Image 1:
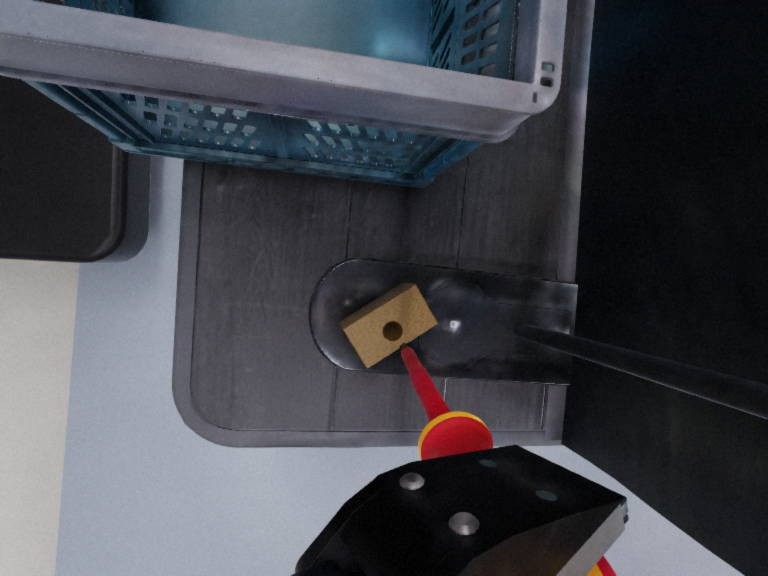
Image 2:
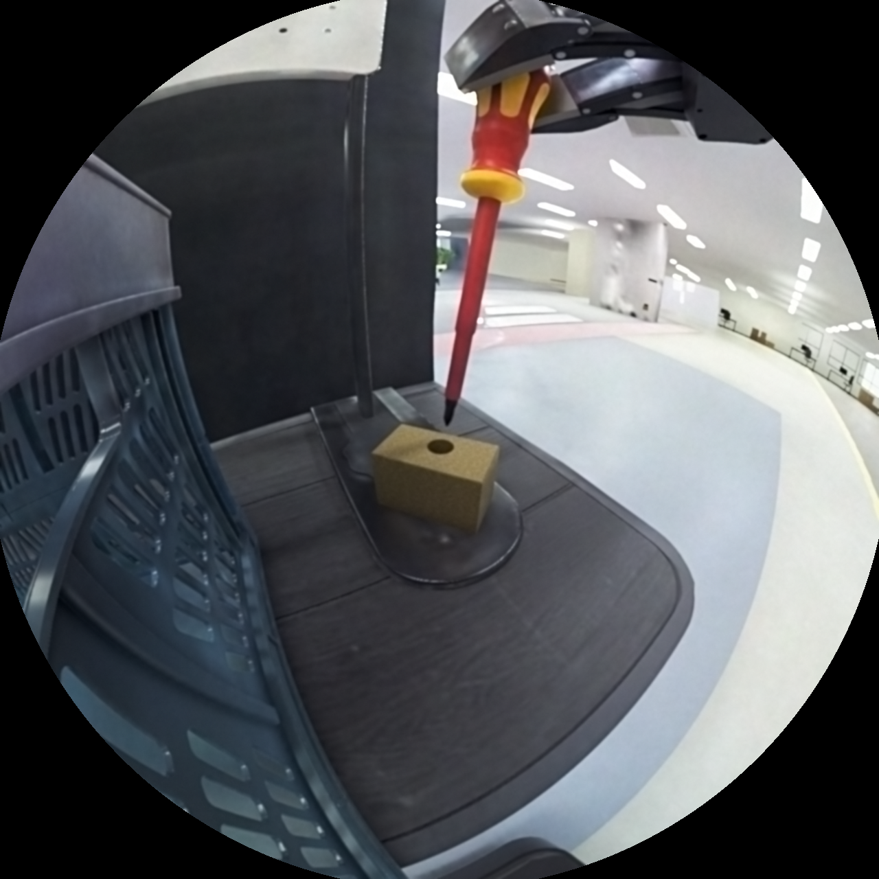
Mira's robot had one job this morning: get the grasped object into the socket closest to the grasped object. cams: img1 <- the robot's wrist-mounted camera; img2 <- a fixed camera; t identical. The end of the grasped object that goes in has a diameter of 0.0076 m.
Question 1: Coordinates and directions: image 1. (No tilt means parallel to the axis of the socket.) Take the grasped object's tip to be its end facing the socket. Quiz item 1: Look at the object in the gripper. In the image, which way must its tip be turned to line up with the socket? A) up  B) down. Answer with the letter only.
B
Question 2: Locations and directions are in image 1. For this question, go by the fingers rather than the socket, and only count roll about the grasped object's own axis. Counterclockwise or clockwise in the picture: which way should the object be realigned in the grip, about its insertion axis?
clockwise
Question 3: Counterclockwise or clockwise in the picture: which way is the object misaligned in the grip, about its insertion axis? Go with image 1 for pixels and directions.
counterclockwise
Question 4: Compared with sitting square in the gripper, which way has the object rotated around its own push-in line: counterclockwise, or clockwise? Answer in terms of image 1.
It has rotated counterclockwise, by 23 degrees.
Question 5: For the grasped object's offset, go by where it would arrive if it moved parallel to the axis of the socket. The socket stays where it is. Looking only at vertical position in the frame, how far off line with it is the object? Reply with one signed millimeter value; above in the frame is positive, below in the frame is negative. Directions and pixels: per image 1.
-7.3 mm
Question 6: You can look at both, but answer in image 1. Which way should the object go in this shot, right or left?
It should go left.
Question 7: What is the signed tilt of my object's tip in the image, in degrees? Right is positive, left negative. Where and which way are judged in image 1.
4°
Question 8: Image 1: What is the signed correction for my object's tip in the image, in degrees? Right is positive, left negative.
-4°
